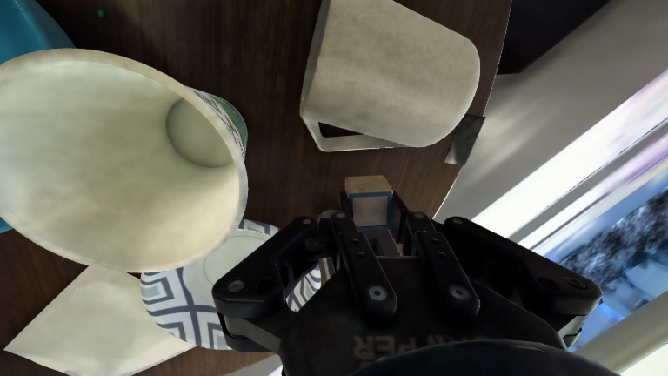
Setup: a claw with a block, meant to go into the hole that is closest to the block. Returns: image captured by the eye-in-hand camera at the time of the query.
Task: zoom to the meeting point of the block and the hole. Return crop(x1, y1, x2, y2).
crop(260, 150, 430, 320)
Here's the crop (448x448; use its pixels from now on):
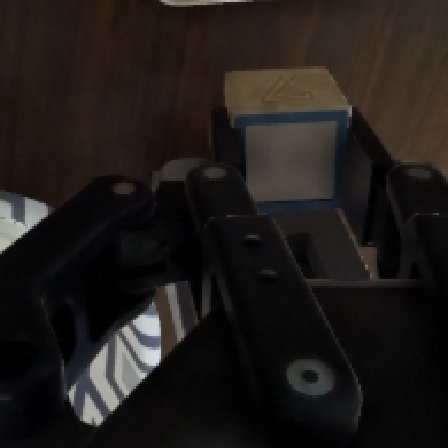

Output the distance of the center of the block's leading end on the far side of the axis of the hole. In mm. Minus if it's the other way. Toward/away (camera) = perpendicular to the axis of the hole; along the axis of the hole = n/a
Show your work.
Leading end at (282, 184), hole at (273, 286)
Gap along the axis ≈ 22.9 mm
Pushed straight in, it lands at (279, 234)
Its miss has a component of 51.9 px away from the camera
Scale that way ≈ 2.76 px/mm
Offset = 51.9 / 2.76 = 18.8 mm
=> +18.8

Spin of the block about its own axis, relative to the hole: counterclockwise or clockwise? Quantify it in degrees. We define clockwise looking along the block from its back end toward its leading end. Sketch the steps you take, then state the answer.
Across its leading end, its midline runs from (229, 186) to (334, 181)
Matched to the hole, that would run from (231, 191) to (331, 177)
So it's rolled about 9° clockwise
=> 9° clockwise

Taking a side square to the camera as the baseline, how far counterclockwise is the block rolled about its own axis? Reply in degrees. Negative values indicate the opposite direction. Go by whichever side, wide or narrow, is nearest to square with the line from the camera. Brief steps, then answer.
Across its leading end, its midline runs from (229, 186) to (334, 181)
Square to the camera, that would run from (229, 182) to (335, 186)
So it's rolled about 10° counterclockwise
=> +10

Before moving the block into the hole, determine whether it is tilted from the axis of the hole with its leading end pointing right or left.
right

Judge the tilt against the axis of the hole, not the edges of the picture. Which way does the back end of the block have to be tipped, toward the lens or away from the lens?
Toward the lens

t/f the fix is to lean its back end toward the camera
true
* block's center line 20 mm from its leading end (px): (283, 121)
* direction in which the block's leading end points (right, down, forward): [0.04, 0.92, 0.40]
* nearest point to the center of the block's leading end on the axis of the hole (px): (276, 236)
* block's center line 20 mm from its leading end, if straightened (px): (285, 132)
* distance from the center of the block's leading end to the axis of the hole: 18.8 mm
